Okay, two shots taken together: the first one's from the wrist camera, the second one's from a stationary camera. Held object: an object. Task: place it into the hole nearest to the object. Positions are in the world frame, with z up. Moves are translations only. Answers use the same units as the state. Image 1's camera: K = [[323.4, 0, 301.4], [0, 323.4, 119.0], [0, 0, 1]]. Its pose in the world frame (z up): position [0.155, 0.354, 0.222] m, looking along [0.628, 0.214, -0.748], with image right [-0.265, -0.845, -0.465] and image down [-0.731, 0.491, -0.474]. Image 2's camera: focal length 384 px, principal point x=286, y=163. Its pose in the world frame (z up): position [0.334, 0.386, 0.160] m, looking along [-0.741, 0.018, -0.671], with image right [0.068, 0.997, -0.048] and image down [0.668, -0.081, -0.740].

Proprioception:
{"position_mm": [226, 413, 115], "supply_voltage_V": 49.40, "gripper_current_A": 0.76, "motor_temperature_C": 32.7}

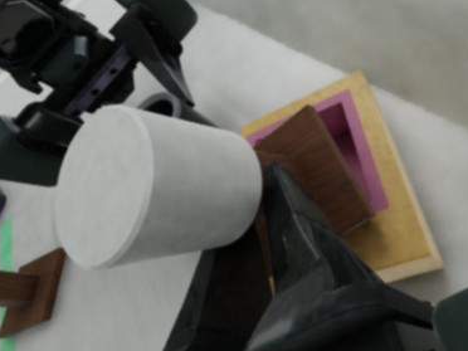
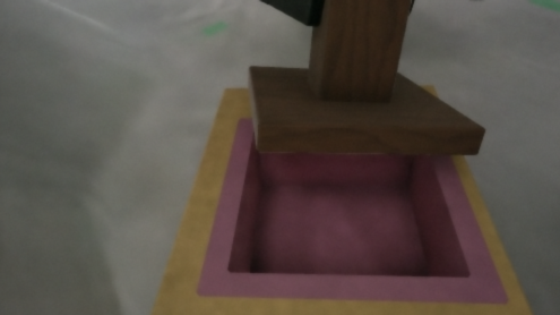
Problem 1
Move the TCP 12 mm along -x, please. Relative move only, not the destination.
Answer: [-12, 0, 0]

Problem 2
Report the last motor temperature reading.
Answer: 32.7 C

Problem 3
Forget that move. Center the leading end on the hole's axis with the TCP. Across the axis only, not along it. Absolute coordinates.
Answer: [245, 410, 115]
